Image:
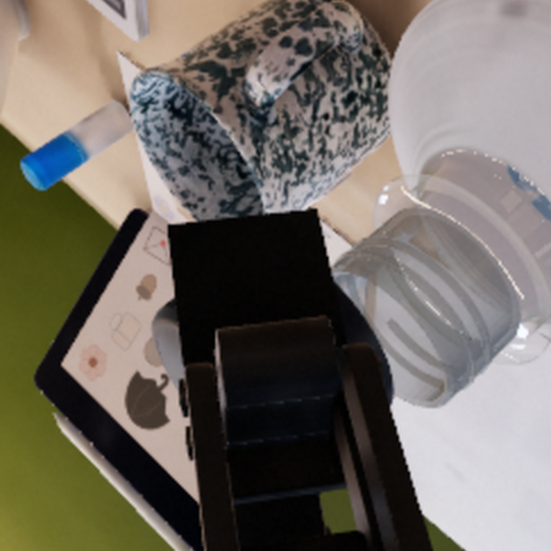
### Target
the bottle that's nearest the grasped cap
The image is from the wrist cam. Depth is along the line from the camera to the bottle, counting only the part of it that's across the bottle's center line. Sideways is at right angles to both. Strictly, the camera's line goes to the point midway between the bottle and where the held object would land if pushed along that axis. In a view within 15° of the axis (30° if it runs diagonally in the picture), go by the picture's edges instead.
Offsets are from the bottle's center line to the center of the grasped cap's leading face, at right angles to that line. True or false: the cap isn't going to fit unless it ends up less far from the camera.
True

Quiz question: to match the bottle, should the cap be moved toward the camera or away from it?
Toward it

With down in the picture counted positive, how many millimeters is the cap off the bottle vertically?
-7.6 mm
